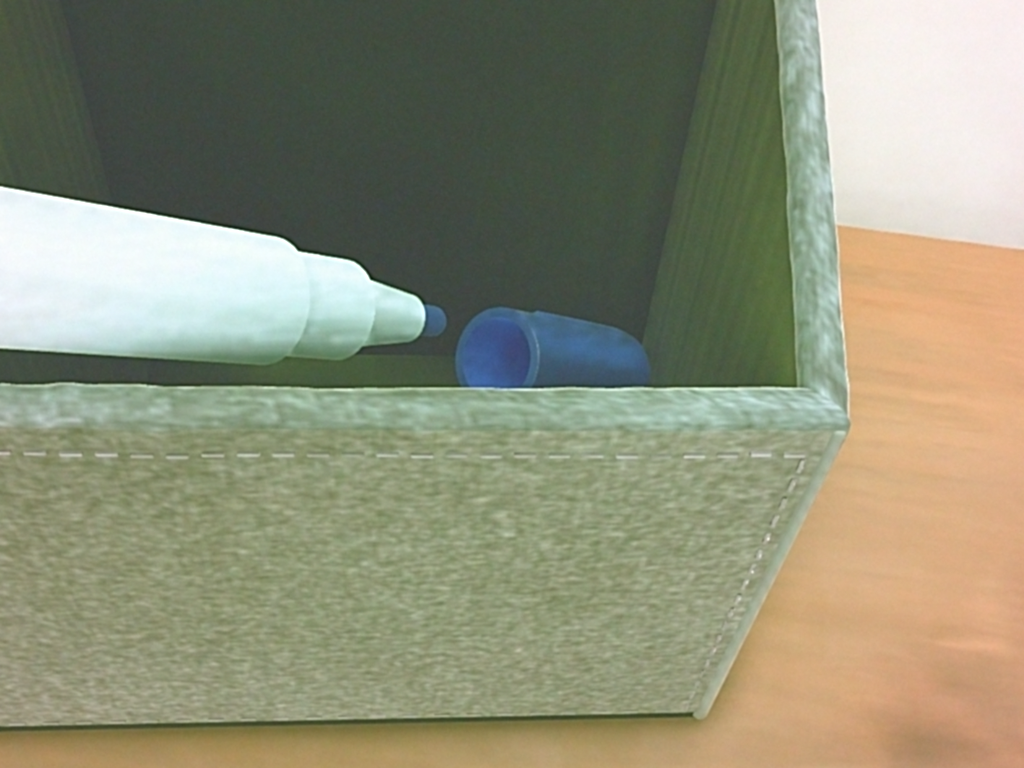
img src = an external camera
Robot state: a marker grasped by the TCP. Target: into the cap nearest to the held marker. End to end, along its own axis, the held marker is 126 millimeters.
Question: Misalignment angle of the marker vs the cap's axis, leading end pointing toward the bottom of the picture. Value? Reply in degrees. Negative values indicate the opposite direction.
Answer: -1

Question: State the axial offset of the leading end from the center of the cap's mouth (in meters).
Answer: 0.0187

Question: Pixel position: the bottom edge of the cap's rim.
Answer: (490, 400)

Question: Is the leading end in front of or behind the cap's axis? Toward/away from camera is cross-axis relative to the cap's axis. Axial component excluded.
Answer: In front

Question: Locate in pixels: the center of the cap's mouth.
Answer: (495, 359)

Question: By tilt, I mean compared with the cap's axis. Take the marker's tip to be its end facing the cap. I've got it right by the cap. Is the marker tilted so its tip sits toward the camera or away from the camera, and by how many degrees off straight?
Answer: Tip toward the camera, 3°

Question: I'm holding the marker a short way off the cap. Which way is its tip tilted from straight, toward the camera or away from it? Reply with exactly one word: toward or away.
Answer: toward

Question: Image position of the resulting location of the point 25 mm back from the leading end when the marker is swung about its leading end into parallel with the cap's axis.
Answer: (302, 301)

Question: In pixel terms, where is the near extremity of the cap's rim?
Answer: (530, 364)

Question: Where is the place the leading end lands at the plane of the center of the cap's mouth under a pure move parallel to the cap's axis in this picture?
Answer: (519, 334)

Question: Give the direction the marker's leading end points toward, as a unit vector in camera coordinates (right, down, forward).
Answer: [0.61, 0.04, 0.79]

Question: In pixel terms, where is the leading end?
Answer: (438, 322)

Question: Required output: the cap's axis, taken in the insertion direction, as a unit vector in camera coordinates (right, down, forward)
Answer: [0.57, 0.05, 0.82]

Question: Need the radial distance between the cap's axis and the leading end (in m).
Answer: 0.0053

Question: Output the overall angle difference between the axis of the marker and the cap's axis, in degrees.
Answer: 3
